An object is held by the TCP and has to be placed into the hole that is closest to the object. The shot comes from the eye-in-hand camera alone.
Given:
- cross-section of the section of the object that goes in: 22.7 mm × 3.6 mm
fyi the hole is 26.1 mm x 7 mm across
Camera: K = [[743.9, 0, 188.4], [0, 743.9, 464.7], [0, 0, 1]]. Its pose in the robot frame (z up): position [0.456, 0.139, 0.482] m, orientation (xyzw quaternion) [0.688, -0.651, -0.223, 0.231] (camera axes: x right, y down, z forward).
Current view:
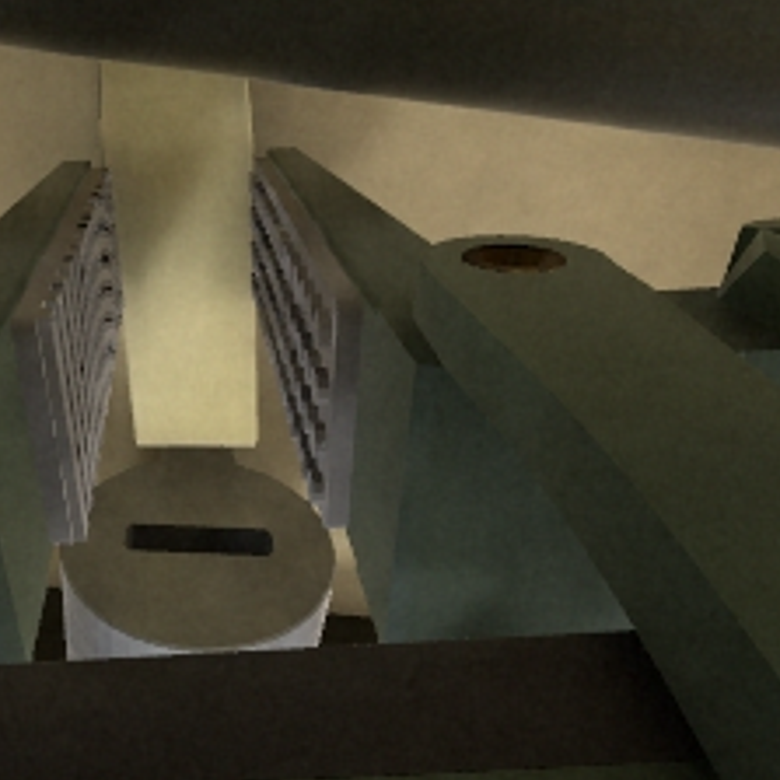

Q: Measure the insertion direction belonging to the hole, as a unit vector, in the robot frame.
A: [-1.00, 0.00, 0.00]
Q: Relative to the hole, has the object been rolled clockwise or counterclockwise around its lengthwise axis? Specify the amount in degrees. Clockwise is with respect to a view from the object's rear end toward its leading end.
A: Clockwise, 4 degrees
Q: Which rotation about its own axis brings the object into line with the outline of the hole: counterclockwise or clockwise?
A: Counterclockwise
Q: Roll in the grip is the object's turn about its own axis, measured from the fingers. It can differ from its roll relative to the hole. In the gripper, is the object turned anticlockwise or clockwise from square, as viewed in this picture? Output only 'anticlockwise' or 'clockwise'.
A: clockwise
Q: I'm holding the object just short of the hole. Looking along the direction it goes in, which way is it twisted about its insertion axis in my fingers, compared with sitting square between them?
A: Clockwise
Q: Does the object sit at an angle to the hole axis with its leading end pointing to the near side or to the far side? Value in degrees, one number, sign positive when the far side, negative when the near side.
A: -6
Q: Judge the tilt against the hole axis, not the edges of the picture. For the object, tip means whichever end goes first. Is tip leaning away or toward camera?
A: toward
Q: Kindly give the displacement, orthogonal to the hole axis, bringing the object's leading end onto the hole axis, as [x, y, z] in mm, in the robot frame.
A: [0.0, -0.8, 16.8]
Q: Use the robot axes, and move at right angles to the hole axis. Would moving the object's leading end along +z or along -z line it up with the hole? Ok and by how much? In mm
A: +z, 16.8 mm
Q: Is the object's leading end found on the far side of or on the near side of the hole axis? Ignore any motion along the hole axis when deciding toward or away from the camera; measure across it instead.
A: Far side
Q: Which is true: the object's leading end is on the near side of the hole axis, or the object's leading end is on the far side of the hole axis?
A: Far side
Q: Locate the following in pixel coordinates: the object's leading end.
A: [196, 443]
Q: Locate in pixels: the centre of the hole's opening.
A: [199, 539]
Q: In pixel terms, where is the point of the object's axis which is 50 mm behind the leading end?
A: [178, 158]
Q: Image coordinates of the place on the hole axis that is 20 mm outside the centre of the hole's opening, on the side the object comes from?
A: [206, 447]
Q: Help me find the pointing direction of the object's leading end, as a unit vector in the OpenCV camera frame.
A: [0.06, 0.85, 0.52]
